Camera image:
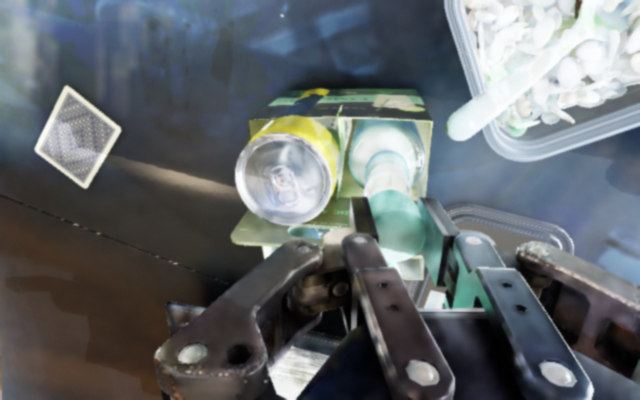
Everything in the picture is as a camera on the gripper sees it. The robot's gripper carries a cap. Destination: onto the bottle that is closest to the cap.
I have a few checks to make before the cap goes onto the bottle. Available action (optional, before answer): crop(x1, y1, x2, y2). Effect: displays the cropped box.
crop(340, 170, 440, 270)
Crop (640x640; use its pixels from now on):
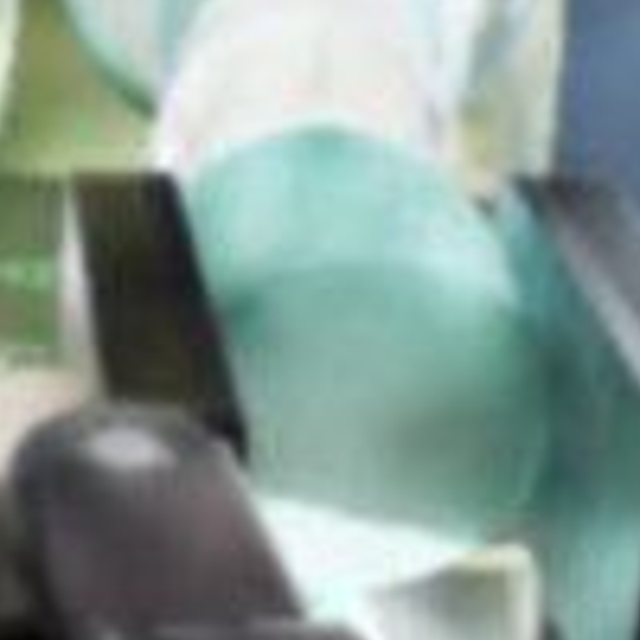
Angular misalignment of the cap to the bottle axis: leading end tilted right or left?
left
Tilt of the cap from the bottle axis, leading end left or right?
left
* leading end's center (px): (309, 285)
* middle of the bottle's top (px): (308, 225)
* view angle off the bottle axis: 25.4 degrees
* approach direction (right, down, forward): [0.14, -0.42, 0.90]
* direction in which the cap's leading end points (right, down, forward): [0.00, -0.42, 0.91]
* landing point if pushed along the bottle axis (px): (307, 222)
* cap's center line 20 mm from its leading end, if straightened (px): (315, 425)
